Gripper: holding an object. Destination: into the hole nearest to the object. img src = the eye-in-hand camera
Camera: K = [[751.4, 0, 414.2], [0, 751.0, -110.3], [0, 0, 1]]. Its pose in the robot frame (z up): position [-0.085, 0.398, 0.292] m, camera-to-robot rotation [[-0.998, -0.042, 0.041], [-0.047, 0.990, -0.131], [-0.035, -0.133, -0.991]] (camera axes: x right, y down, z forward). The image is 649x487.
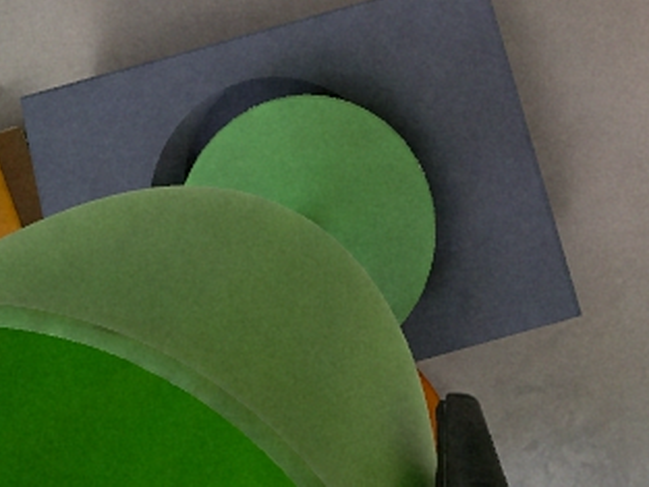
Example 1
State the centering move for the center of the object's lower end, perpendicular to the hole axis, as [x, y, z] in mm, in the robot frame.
[12.8, -2.2, 0.0]
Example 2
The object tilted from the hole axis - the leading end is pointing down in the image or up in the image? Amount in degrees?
1° down
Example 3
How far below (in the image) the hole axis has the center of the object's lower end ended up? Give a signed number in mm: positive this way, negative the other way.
2.8
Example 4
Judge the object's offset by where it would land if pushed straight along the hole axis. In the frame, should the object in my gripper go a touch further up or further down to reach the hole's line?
up
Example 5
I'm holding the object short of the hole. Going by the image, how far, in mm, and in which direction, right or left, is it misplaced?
12.6 mm, right
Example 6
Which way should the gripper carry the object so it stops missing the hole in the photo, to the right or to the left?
It should carry it to the left.
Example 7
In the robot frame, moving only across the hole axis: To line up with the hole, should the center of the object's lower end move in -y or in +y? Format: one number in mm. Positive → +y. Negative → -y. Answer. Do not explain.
-2.2
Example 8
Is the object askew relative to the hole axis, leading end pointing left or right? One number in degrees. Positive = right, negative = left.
0
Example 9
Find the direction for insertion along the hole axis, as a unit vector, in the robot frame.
[0.00, 0.00, -1.00]
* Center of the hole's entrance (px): [272, 205]
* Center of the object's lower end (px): [306, 227]
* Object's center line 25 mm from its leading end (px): [289, 256]
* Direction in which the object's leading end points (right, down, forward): [0.03, 0.15, 0.99]
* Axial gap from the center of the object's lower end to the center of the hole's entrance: 12.5 mm
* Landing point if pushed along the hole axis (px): [313, 215]
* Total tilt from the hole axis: 1°
